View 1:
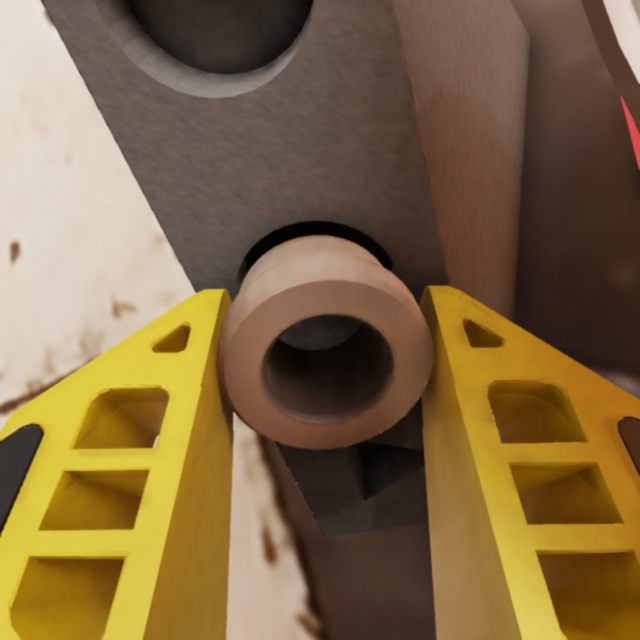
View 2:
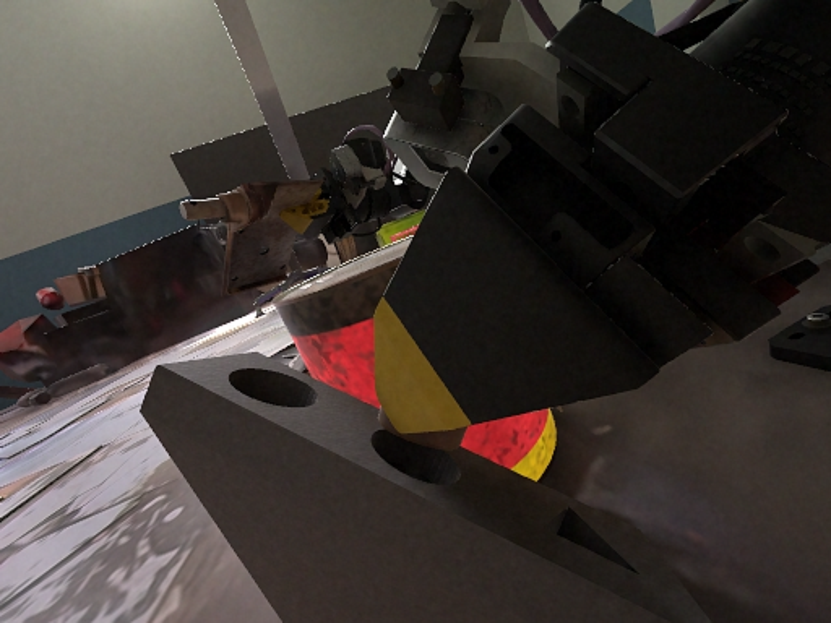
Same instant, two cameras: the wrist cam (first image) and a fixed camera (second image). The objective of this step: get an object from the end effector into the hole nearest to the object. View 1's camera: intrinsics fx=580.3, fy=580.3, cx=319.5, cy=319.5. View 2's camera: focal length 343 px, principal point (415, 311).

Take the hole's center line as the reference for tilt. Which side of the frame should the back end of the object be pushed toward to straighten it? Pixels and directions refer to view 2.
Right

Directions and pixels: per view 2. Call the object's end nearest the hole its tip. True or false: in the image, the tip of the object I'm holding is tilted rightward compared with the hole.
True

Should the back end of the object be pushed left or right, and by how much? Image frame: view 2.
Right, 5°

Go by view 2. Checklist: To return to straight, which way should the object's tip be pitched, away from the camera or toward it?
The tip should be pitched 9° away from the camera.

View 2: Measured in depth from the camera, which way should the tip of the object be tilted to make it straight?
Away from the camera

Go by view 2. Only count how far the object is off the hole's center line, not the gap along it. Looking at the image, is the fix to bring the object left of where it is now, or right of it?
The fix is to bring it right.

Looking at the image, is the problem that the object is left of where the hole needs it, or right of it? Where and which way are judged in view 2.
It's left of it.
